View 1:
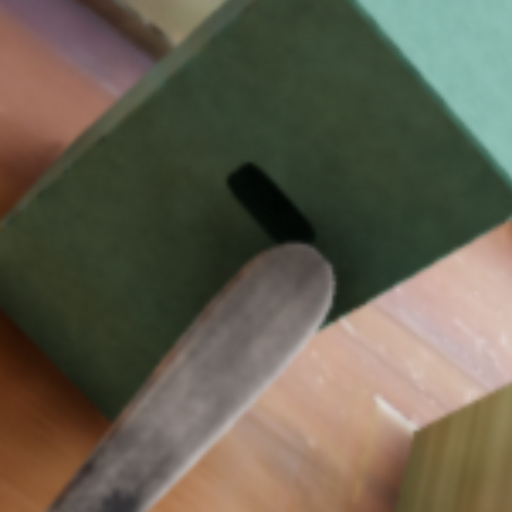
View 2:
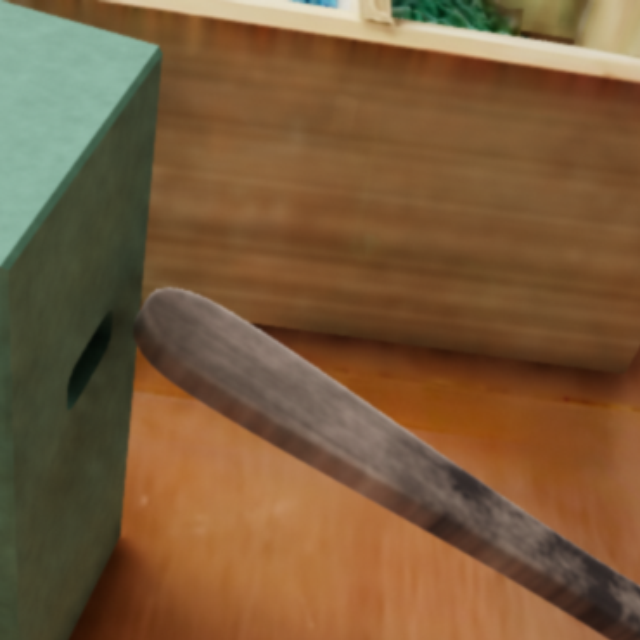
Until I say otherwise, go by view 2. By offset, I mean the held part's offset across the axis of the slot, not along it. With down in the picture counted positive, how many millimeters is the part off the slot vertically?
-8 mm
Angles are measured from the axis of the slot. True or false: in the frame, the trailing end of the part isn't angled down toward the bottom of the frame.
False
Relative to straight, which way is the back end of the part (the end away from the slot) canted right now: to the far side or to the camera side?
Far side
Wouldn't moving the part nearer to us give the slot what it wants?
Yes
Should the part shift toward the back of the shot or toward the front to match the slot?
Toward the front
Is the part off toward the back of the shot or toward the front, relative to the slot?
Toward the back
